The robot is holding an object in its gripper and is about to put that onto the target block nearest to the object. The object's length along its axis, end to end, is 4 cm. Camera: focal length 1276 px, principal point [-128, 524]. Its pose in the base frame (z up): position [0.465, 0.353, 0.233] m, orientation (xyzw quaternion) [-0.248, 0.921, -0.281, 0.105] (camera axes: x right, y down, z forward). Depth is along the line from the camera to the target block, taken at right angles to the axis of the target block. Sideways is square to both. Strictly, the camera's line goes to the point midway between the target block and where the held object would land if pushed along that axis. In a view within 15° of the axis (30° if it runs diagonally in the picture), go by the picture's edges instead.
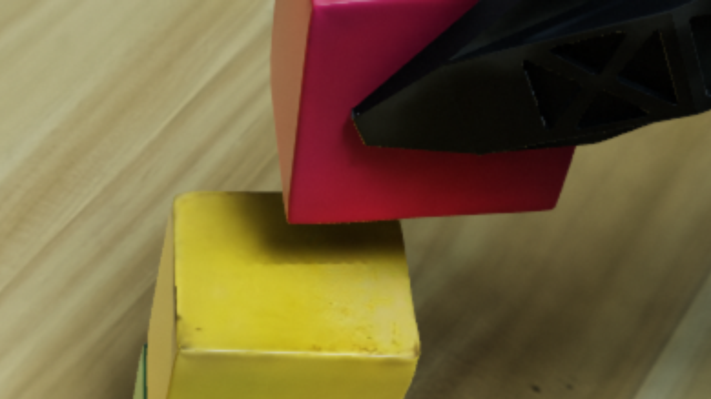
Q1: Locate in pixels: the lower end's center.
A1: [401, 139]
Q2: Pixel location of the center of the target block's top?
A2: [291, 267]
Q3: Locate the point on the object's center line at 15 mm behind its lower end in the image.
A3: [416, 59]
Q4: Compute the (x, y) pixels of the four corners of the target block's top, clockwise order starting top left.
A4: [169, 186], [396, 191], [428, 359], [176, 350]
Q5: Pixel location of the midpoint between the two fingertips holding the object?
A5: [358, 50]
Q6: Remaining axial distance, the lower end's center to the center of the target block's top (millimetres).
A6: 12.9 mm
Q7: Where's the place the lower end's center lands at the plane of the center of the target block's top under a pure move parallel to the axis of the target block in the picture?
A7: [379, 200]
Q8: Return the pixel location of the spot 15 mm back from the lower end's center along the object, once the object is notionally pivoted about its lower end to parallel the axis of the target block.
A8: [429, 59]
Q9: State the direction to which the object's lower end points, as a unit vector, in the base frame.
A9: [-0.11, -0.04, -0.99]
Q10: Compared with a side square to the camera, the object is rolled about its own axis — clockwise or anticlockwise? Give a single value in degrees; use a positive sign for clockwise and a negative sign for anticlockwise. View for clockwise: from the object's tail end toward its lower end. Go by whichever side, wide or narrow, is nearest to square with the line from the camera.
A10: -14
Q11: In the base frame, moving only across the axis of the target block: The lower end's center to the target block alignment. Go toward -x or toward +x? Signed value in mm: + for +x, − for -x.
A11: 7.4
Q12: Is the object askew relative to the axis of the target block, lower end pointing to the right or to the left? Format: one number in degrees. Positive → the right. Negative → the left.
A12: 7
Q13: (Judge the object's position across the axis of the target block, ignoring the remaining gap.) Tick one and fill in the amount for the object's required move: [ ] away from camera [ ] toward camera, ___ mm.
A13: Toward camera, 21.2 mm
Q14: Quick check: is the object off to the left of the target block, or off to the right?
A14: It's off to the right.
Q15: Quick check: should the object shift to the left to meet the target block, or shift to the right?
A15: It should shift to the left.
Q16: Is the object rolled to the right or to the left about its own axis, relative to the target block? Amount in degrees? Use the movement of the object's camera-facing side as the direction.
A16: 0°
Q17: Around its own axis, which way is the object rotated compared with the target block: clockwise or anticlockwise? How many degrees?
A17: 0°
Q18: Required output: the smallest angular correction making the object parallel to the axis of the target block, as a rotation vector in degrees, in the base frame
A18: [2, -6, 0]
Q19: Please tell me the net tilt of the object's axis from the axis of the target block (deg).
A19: 7
